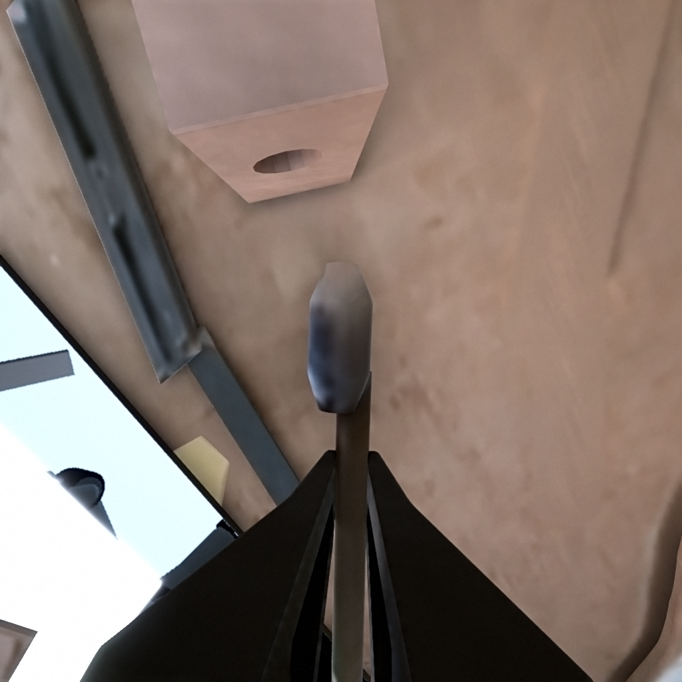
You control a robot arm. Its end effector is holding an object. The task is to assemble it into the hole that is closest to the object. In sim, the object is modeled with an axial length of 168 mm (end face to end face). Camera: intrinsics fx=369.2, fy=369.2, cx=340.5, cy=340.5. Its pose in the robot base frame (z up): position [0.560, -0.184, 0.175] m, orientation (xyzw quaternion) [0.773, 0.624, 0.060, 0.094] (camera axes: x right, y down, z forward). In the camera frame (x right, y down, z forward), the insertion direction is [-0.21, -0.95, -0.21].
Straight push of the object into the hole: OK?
Not yet. Tilt the object's rear end 14° right and 10° away from the camera, pivoting on its leading end. Move the object 8.5 mm left and 3.6 mm away from the camera. Then push it straight in.
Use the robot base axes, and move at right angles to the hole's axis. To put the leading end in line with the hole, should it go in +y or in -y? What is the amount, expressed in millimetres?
-y, 8.7 mm
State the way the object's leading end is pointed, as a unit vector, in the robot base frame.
[-0.96, 0.23, -0.18]
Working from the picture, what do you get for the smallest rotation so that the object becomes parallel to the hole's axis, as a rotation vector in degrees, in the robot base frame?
[0, 10, 13]
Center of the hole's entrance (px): (288, 162)
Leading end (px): (342, 264)
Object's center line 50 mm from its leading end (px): (337, 439)
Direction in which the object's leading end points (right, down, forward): [0.03, -1.00, -0.04]
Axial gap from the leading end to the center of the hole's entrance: 30.1 mm
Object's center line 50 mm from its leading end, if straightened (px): (376, 425)
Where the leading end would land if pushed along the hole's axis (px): (318, 151)
